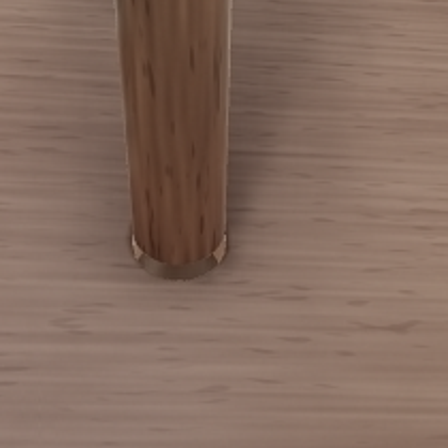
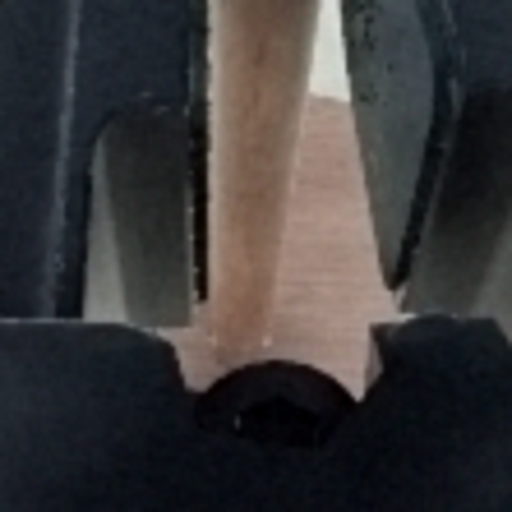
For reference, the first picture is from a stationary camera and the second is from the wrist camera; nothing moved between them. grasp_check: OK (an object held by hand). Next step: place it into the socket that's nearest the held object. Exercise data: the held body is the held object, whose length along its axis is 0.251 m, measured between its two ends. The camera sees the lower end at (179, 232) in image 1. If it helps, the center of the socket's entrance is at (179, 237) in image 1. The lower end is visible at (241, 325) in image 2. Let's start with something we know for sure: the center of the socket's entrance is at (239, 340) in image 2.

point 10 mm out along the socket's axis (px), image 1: (181, 194)
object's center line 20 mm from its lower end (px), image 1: (176, 113)
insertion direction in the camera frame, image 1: [-0.11, 0.58, 0.81]
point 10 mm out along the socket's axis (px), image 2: (239, 320)
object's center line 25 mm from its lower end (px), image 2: (244, 290)
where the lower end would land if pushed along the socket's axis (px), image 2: (241, 333)
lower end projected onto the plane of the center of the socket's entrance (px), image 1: (178, 249)

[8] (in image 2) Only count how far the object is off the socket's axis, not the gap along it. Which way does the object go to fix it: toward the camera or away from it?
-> Toward the camera, 1.8 mm.

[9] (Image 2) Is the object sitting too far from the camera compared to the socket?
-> Yes

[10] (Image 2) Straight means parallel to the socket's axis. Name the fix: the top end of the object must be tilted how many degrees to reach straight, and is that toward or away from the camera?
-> 11 degrees away from the camera

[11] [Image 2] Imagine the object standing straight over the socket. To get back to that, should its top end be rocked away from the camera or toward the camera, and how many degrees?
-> Away from the camera, 11 degrees.
